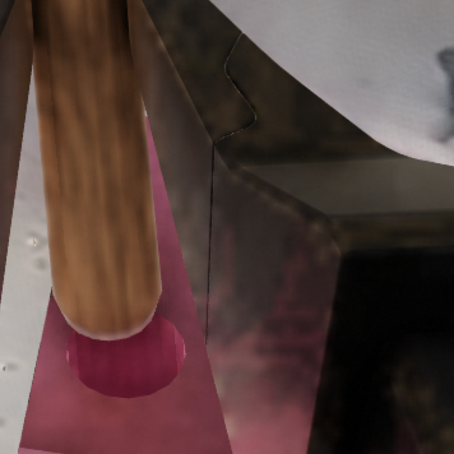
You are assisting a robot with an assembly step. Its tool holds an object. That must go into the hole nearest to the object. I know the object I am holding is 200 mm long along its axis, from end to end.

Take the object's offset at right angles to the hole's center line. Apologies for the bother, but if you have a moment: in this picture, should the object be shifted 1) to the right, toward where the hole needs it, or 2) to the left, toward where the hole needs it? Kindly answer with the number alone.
1
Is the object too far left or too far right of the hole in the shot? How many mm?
Left, 2.5 mm
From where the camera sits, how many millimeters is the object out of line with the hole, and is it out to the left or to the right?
2.5 mm, to the left
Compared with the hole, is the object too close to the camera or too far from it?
Too far
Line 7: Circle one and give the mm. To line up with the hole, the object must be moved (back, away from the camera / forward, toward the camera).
Forward, toward the camera, 4.9 mm
